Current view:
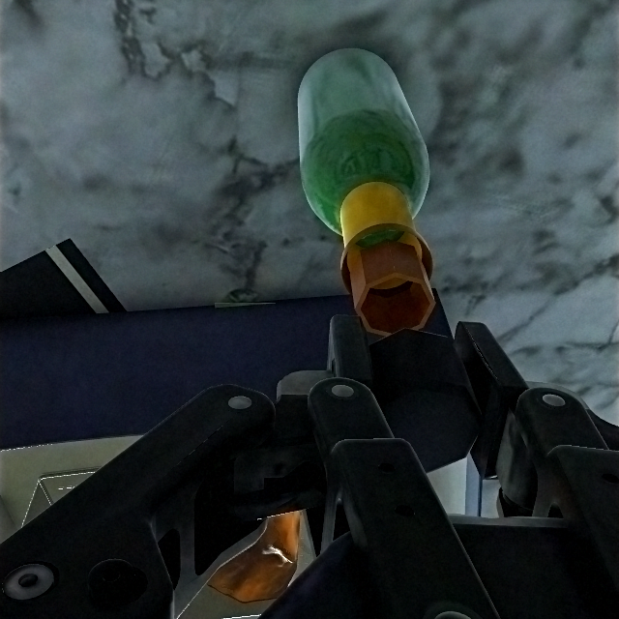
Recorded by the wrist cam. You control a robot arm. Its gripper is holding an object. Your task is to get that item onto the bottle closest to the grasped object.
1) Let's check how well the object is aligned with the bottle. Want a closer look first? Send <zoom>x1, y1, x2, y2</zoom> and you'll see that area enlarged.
<zoom>290, 230, 540, 480</zoom>
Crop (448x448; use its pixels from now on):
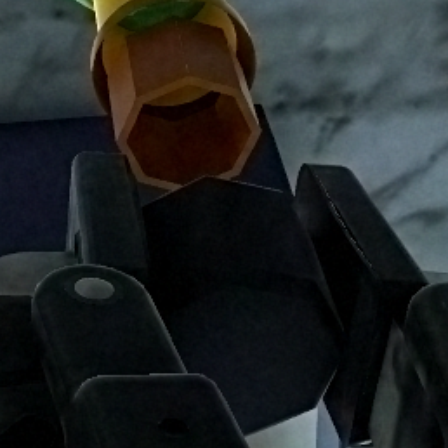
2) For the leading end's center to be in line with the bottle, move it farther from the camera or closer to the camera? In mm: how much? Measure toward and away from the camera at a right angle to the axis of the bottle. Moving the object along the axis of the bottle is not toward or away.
1.0 mm farther
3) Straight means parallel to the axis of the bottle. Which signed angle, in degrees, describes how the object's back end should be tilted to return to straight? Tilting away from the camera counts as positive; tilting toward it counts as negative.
+3.8°
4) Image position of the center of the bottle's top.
x=189, y=137
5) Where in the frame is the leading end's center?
x=211, y=254
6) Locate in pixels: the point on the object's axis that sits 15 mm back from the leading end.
x=228, y=327
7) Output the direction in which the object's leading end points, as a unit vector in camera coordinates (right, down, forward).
[-0.02, -0.52, 0.85]
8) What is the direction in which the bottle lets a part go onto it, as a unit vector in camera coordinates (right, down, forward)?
[-0.03, -0.58, 0.82]
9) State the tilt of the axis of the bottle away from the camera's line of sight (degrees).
35.9
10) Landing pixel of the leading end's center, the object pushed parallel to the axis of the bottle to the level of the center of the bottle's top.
x=184, y=132
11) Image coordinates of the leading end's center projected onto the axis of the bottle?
x=216, y=259
